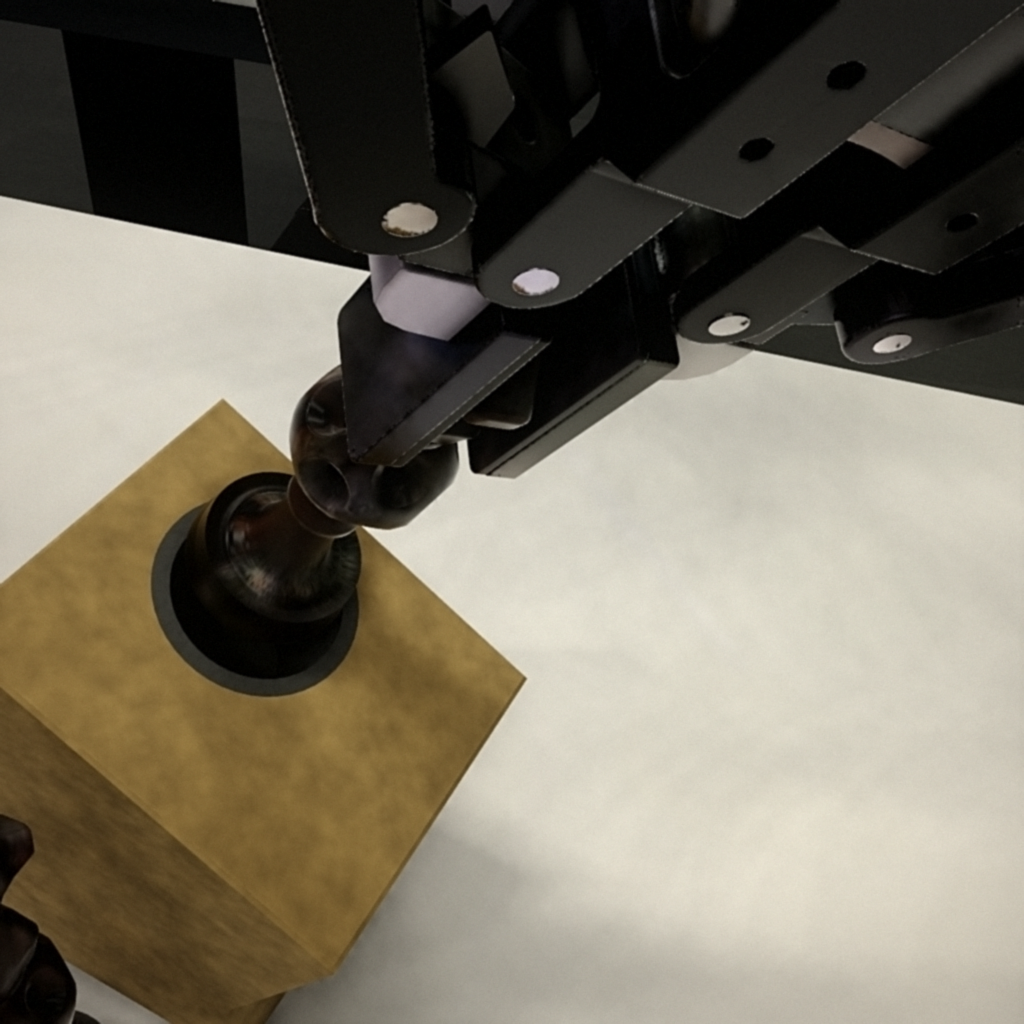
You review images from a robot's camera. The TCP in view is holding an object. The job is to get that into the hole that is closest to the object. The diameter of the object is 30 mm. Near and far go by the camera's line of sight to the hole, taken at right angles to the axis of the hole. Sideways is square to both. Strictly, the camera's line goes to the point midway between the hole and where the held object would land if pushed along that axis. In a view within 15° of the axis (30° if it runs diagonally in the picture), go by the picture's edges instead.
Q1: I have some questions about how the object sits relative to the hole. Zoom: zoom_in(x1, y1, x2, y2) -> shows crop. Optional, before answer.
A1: zoom_in(100, 340, 500, 740)
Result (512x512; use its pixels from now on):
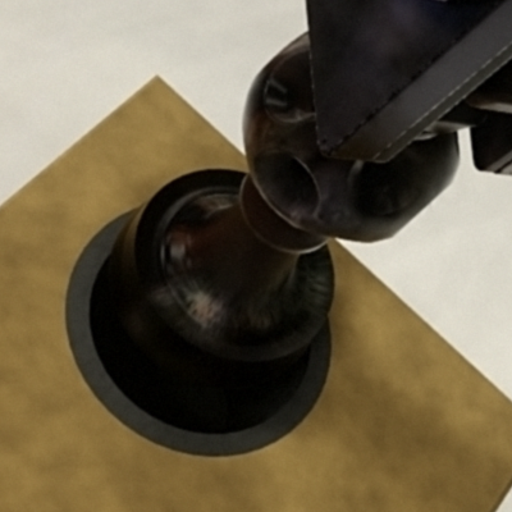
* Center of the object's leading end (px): [213, 289]
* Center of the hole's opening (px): [204, 323]
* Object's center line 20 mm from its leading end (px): [271, 227]
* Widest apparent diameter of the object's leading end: 219 px
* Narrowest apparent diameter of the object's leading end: 186 px
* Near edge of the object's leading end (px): [147, 361]
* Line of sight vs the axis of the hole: 31 degrees
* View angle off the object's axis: 32 degrees
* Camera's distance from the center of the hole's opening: 20.6 cm
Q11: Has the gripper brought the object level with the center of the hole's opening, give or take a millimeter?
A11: Yes
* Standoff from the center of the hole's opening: 0.6 mm
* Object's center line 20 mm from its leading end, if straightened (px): [269, 226]
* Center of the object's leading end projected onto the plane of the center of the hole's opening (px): [212, 290]
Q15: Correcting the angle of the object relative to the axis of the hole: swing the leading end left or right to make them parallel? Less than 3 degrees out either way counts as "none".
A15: none
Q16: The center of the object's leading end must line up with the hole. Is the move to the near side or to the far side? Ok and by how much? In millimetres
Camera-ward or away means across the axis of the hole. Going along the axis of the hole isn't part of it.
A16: 4.8 mm to the near side
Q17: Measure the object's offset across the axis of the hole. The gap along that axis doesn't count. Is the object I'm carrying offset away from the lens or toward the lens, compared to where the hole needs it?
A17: It's offset away from the lens.
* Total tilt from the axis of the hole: 1 degree
